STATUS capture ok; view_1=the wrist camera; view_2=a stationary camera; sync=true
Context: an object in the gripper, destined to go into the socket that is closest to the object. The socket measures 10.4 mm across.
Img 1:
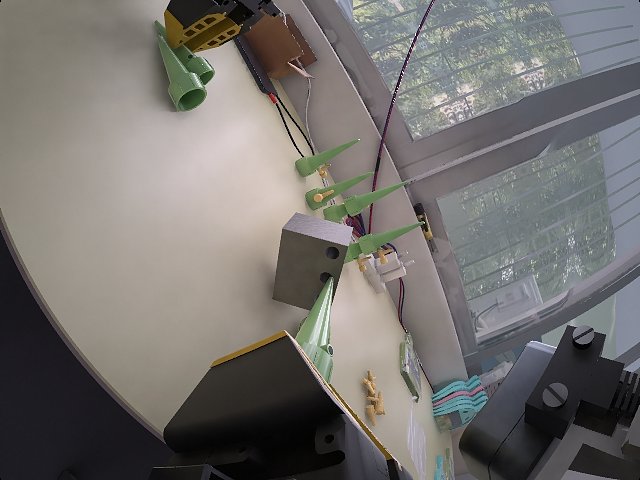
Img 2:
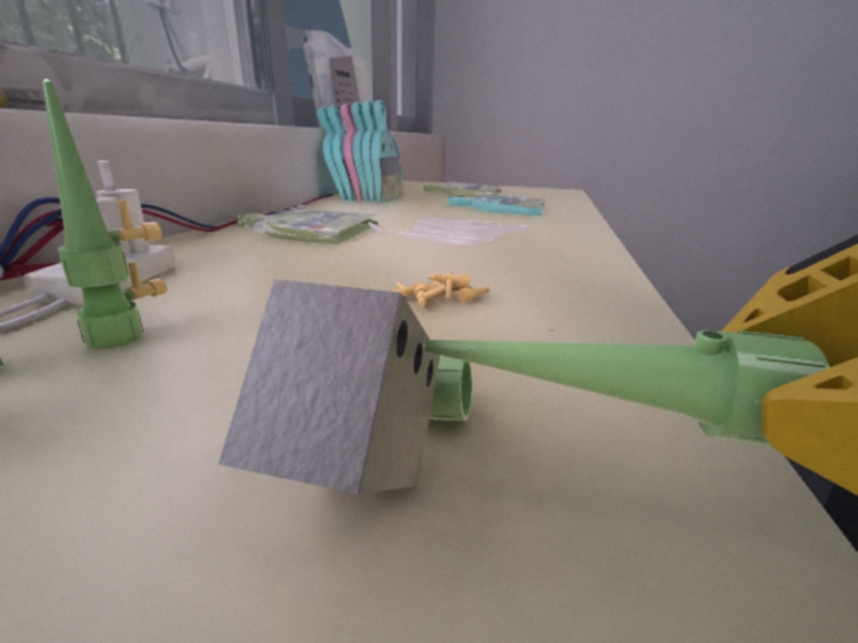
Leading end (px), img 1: x=331, y=278
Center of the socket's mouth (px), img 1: x=326, y=278
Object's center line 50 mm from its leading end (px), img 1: x=318, y=320
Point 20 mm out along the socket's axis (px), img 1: x=321, y=292
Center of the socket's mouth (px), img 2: x=418, y=358
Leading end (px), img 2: x=423, y=345
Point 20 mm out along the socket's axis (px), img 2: x=479, y=367
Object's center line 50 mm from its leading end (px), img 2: x=587, y=367
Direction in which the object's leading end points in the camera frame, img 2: [-0.97, -0.12, 0.22]
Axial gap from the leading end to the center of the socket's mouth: 1.4 mm
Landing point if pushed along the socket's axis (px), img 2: x=419, y=344
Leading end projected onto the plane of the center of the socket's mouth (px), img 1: x=331, y=277

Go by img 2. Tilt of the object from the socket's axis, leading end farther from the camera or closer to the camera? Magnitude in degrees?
Closer, 0.1°

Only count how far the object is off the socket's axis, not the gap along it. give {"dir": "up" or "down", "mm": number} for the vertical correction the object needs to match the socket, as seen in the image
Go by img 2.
{"dir": "down", "mm": 4.4}

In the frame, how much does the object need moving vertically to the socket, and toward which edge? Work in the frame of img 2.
4.4 mm, toward the bottom edge
